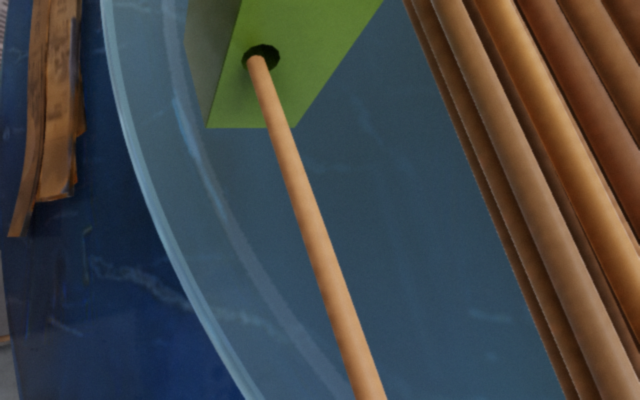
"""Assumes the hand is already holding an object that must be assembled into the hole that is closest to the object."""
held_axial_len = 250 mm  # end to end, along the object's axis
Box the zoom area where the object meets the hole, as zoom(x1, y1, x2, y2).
zoom(170, 0, 340, 170)
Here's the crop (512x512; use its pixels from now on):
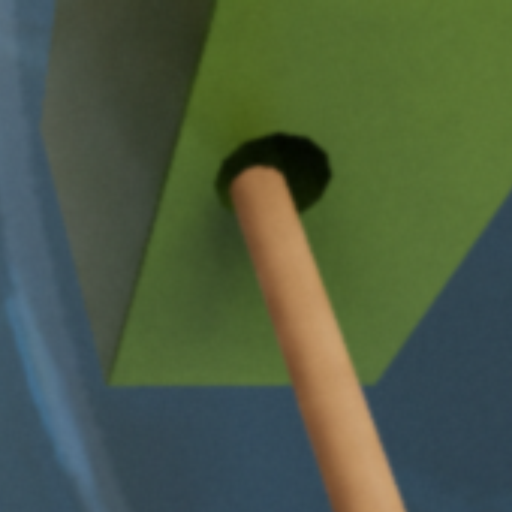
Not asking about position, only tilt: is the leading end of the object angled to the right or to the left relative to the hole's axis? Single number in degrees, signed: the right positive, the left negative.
-1
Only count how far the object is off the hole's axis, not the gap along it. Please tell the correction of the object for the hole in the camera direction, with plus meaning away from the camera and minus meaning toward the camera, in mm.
+2.8 mm
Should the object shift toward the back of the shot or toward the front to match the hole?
Toward the back
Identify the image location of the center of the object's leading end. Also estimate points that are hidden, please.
x=255, y=181
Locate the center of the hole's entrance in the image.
x=274, y=180
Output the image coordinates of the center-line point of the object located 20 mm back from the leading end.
x=320, y=369
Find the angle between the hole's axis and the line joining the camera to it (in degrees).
49
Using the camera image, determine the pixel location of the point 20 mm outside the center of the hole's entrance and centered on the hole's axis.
x=333, y=359
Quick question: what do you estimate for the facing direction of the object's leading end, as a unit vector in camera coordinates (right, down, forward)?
[-0.33, -0.92, 0.22]
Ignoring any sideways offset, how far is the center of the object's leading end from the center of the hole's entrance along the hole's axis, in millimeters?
1.9 mm
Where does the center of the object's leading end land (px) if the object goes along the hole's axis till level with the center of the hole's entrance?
x=250, y=164
